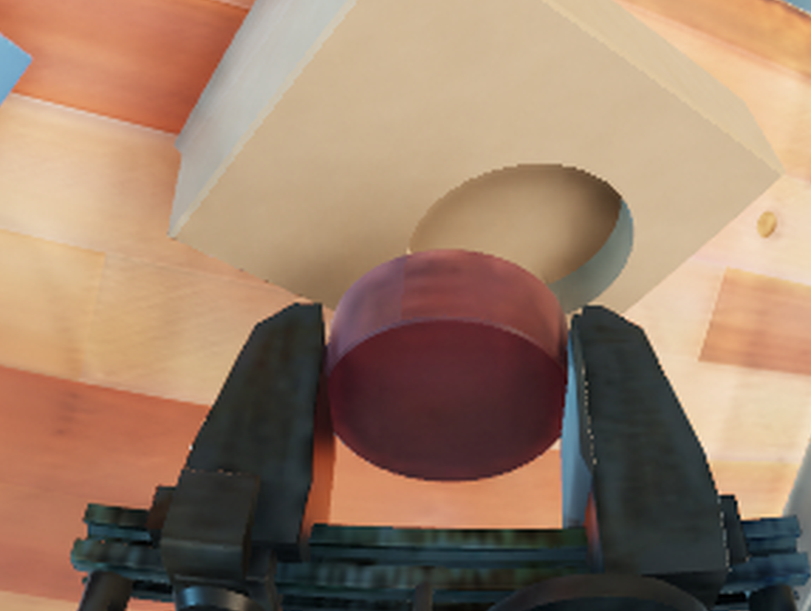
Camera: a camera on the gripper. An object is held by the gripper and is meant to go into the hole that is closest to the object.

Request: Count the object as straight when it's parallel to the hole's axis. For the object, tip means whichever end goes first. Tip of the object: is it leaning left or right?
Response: Right.

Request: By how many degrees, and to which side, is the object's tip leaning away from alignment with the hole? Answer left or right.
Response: 5.9 degrees, right

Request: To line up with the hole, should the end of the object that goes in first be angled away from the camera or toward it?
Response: toward
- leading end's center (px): [449, 338]
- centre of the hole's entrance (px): [522, 253]
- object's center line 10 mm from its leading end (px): [448, 380]
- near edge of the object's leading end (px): [430, 246]
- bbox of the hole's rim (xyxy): [407, 163, 634, 329]
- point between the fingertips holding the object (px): [449, 357]
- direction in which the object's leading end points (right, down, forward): [0.05, -0.53, 0.84]
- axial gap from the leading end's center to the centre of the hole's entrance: 17 mm
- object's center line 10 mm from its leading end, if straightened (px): [455, 384]
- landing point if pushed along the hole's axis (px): [440, 268]
